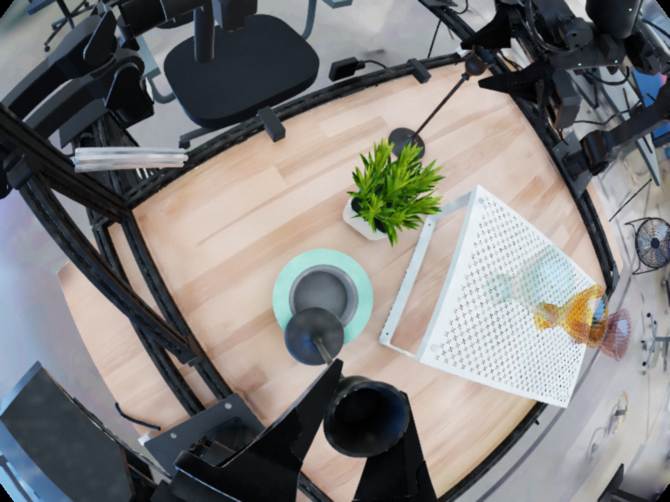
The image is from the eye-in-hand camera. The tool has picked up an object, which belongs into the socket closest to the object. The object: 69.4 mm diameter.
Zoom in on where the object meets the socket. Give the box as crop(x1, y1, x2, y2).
crop(190, 180, 440, 430)
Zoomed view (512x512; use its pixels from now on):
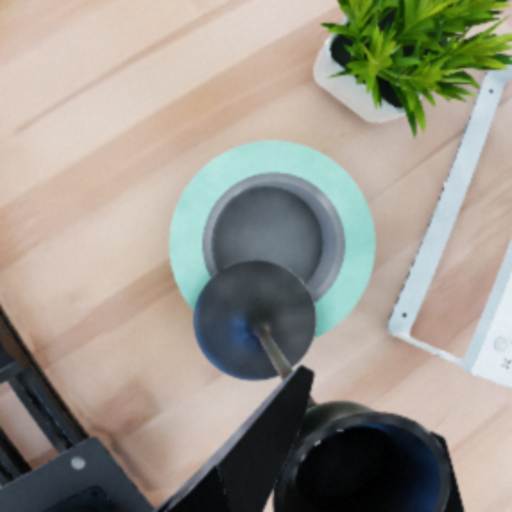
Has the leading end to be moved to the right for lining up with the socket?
Yes
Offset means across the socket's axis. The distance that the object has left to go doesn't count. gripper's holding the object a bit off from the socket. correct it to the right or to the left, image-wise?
to the right
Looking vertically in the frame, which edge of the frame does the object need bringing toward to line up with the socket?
The top edge
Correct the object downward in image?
No
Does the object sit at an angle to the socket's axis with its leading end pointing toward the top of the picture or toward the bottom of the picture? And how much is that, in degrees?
Down, 0.3°
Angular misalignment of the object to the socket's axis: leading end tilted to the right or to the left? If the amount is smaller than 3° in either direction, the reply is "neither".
neither
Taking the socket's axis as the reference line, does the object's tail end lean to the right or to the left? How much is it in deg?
Left, 1.6°
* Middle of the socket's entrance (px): (275, 244)
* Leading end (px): (255, 320)
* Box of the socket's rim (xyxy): [212, 181, 336, 307]
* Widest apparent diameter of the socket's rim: 126 px
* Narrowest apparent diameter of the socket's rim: 124 px
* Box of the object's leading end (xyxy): [193, 259, 315, 379]
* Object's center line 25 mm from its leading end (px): (259, 327)
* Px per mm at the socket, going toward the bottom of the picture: 1.7
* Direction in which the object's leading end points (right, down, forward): [-0.16, 0.16, 0.98]
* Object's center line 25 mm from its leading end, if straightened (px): (260, 327)
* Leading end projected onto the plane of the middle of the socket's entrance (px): (254, 319)
